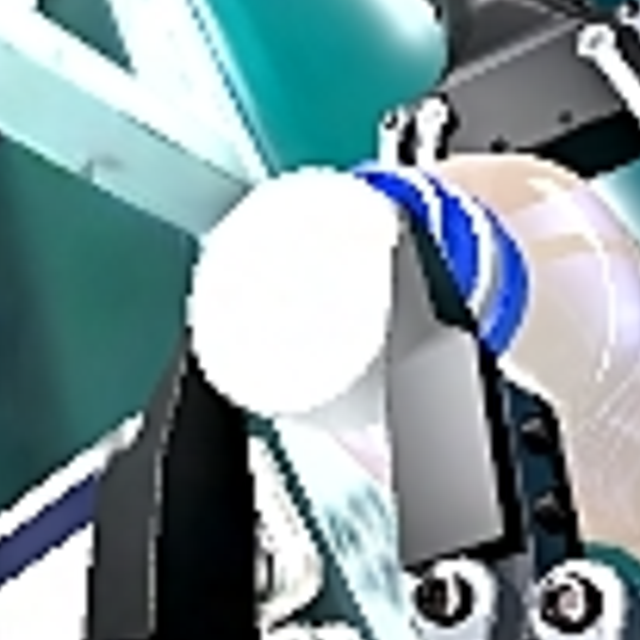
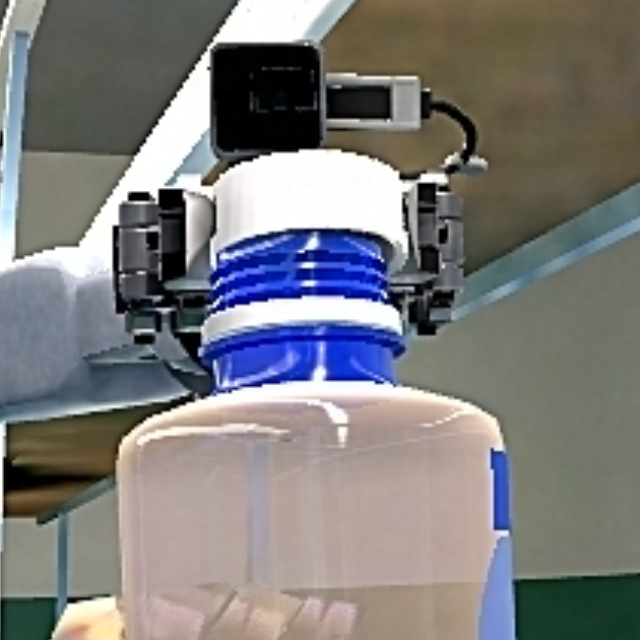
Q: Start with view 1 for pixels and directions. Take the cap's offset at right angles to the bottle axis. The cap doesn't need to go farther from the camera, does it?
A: Yes, it does.

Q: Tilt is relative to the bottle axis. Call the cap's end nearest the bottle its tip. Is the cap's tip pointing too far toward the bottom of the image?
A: No

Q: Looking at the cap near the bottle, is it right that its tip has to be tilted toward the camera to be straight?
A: Yes

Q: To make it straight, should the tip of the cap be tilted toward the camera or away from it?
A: The tip should be tilted 3° toward the camera.

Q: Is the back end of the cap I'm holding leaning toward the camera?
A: Yes.

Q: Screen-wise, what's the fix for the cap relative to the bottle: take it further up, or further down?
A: Take it further up on the screen.

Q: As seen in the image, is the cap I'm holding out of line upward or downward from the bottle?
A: downward
